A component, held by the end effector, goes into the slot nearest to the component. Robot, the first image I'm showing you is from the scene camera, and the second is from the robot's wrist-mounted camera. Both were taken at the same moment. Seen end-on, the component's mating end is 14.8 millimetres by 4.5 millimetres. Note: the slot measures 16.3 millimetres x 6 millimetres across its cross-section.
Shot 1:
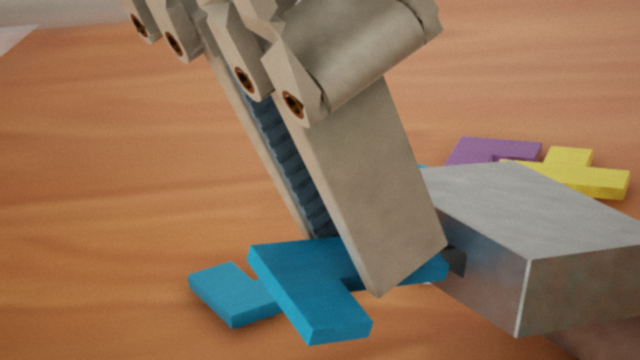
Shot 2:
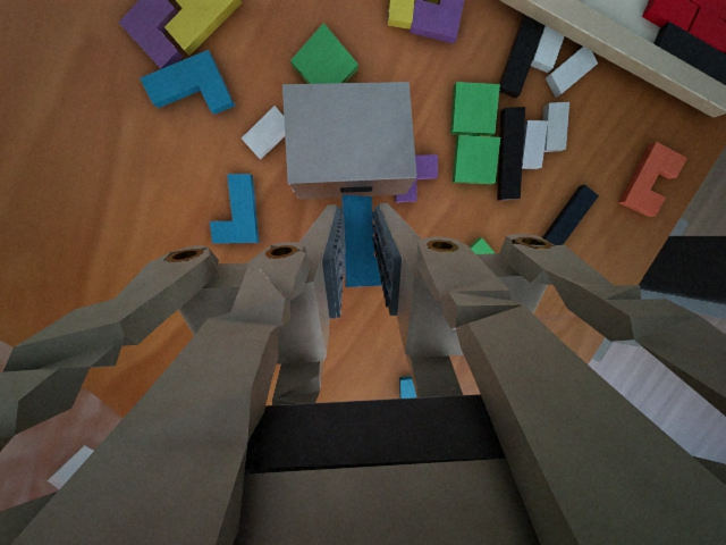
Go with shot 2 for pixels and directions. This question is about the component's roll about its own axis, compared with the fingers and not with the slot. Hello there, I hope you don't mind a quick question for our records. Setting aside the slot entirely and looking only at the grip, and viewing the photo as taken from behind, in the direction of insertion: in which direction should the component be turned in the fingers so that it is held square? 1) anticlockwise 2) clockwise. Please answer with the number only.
1
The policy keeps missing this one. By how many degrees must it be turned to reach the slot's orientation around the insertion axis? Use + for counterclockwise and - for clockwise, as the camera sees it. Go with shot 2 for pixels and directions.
14°
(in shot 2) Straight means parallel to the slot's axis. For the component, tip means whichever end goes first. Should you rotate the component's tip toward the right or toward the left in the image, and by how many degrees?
Toward the left, 2°
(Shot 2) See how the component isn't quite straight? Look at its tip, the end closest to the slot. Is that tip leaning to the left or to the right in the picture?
Right
